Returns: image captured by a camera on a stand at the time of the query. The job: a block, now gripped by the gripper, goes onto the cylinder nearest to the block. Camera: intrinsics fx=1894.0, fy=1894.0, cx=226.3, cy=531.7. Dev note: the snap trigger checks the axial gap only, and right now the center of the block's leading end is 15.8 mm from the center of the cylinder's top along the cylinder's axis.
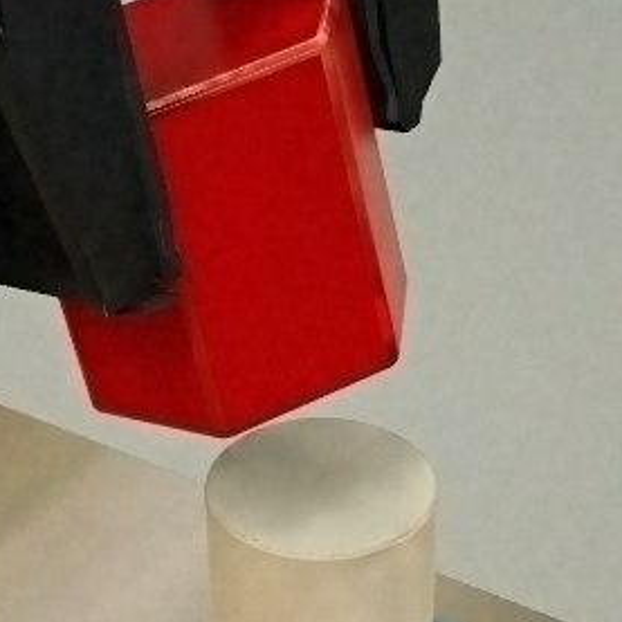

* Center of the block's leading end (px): (253, 349)
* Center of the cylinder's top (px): (321, 482)
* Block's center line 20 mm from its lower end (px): (214, 200)
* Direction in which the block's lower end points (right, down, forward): [0.23, 0.82, 0.52]
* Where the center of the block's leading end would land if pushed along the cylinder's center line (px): (255, 453)
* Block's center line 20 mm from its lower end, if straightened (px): (249, 204)
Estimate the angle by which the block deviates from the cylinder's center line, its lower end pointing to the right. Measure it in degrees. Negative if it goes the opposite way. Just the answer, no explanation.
+12
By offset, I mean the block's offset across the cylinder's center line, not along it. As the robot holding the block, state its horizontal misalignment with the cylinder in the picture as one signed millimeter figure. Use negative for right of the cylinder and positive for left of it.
+8 mm
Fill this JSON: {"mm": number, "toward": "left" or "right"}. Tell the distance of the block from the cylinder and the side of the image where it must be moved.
{"mm": 8, "toward": "right"}
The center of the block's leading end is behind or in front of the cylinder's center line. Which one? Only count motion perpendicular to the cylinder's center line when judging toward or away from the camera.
Behind
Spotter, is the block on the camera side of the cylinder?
No
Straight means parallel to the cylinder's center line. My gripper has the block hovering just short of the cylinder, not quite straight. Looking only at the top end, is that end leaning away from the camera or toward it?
Away from the camera.
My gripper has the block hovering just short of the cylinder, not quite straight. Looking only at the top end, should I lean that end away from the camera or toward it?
Toward the camera.
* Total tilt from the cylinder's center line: 13 deg
